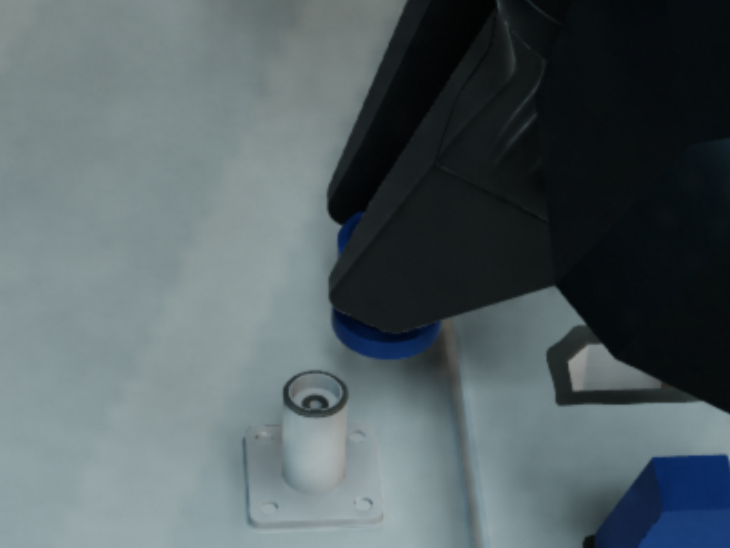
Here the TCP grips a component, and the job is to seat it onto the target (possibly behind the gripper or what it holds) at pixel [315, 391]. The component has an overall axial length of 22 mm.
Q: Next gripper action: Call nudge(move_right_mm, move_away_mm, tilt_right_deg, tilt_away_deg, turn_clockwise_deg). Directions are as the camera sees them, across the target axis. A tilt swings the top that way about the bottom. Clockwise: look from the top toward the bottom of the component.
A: nudge(-8.7, -8.4, 0, 0, 0)

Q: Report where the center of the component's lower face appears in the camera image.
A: (386, 323)

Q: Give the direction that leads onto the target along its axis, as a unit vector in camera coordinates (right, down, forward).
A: [-0.11, 0.71, 0.70]

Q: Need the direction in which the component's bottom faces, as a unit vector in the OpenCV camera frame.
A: [-0.11, 0.71, 0.70]

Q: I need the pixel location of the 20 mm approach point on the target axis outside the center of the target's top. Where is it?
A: (318, 278)

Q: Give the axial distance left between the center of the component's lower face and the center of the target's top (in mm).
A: 4.8 mm

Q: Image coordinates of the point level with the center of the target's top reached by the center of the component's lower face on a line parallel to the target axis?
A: (384, 349)
